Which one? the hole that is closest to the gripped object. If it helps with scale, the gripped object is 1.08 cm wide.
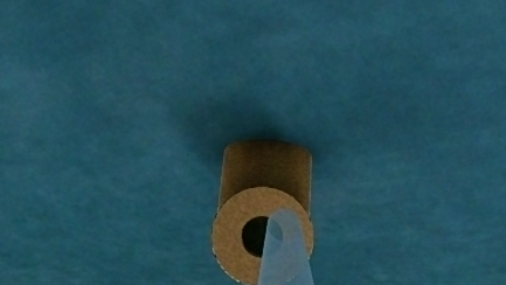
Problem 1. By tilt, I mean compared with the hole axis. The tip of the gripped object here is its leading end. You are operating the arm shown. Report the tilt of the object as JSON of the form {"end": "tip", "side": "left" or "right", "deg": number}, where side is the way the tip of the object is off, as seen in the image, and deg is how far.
{"end": "tip", "side": "right", "deg": 2}
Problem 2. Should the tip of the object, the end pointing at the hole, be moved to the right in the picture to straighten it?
No
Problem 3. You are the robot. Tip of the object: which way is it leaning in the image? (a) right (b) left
a
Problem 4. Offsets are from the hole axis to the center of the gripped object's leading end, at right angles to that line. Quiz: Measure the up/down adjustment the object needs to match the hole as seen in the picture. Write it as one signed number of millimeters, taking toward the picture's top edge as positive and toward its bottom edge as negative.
-4.7 mm
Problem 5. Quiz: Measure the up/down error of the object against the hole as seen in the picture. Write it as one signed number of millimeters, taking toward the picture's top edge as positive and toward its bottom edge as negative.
+4.7 mm
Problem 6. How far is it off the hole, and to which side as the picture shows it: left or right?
7.2 mm to the right
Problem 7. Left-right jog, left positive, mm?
7.2 mm
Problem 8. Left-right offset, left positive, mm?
-7.2 mm
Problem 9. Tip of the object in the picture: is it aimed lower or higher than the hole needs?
higher
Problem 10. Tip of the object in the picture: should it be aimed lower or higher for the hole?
lower
